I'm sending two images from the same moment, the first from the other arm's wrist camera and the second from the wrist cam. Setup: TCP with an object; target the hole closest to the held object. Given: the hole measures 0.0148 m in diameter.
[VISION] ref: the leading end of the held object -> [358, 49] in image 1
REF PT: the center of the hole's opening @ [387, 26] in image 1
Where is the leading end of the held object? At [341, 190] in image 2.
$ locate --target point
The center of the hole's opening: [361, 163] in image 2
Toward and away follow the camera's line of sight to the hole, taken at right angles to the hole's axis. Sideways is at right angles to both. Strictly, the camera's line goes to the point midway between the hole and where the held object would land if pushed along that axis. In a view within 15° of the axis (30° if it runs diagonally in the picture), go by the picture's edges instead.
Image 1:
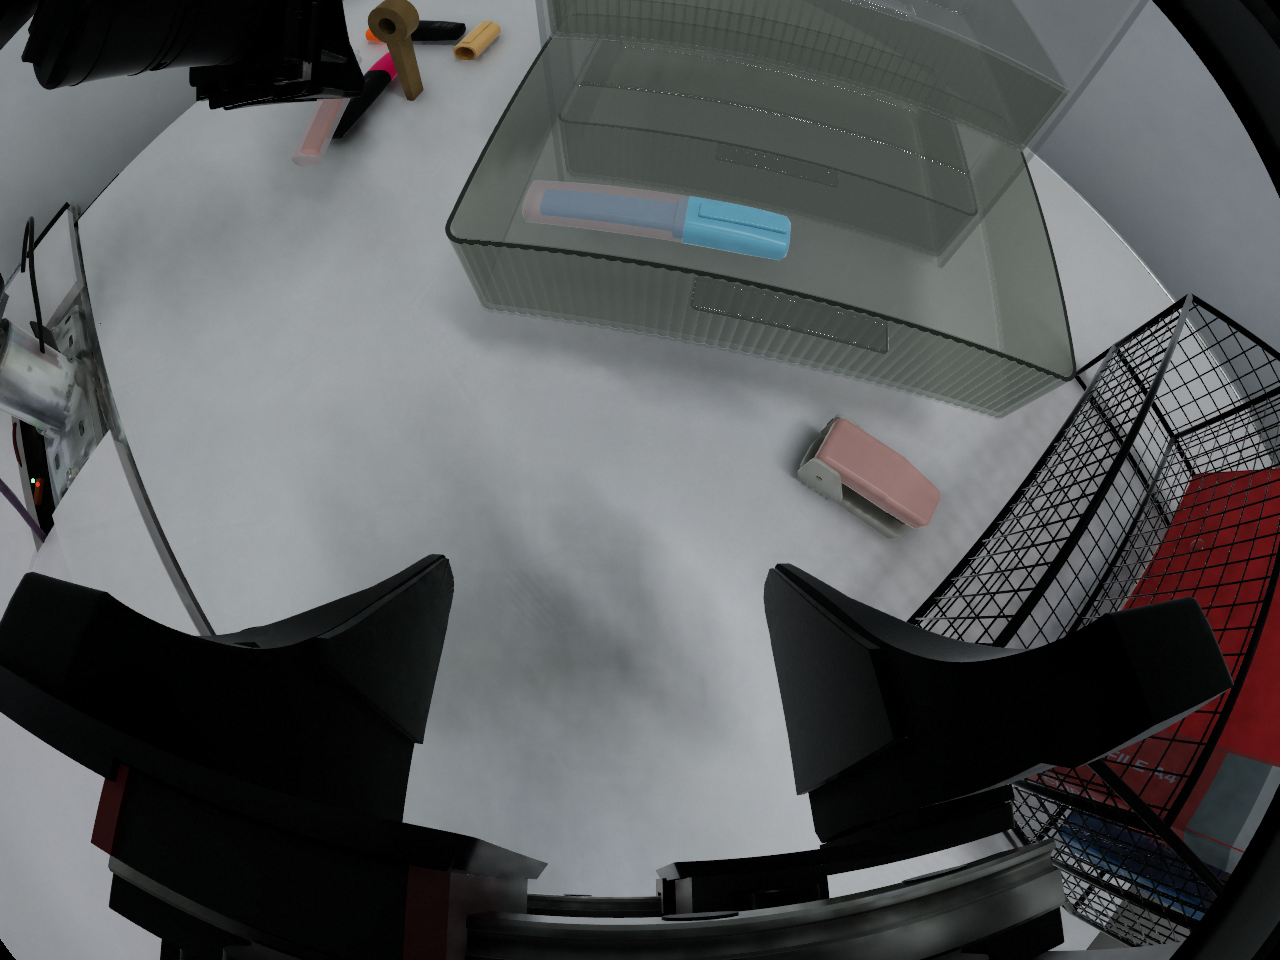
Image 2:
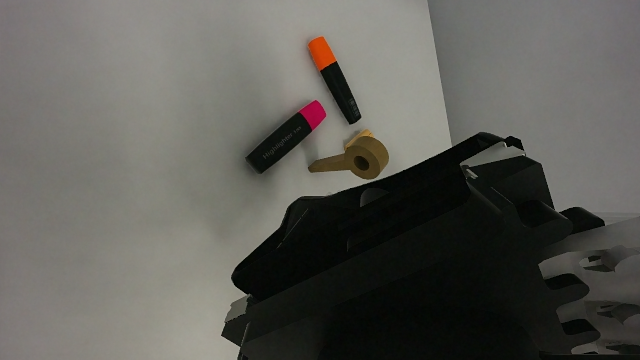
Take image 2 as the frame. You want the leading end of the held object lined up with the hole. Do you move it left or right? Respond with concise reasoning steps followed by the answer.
Leading end at [341, 190], hole at [361, 163]
Gap along the axis ≈ 34.5 mm
Pushed straight in, it lands at [364, 164]
Its miss has a component of 2.9 px right
Scale that way ≈ 1.21 px/mm
Offset = 2.9 / 1.21 = 2.4 mm
Answer: Left
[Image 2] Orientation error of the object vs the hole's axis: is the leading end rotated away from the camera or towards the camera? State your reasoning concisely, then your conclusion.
If it were straight, the object would be seen about 56° from end-on
It's seen about 73° from end-on
Its back end leans 73 - 56 = 17° away from the camera, so its leading end points towards the camera
Answer: Towards
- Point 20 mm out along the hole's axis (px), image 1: [370, 41]
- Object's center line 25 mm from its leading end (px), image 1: [343, 78]
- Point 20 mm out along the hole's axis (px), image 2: [348, 177]
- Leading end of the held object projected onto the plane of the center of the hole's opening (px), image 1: [387, 23]
